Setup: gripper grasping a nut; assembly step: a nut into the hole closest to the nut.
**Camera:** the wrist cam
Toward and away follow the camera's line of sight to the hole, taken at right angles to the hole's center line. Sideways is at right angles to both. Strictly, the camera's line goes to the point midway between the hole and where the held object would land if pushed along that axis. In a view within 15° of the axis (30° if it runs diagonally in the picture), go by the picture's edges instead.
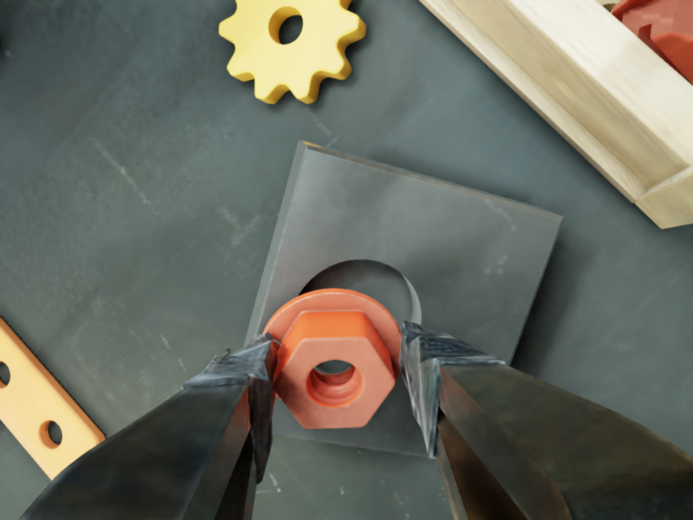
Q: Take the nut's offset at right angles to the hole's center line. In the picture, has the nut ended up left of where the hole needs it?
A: Yes
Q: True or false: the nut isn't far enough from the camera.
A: True
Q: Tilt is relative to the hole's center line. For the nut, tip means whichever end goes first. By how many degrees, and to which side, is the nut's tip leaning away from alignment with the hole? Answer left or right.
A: 11 degrees, right
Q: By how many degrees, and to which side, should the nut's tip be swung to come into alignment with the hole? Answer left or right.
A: 11 degrees, left
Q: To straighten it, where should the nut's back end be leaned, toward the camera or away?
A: It should be leaned toward the camera.
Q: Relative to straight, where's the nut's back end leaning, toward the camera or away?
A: It's leaning away from the camera.
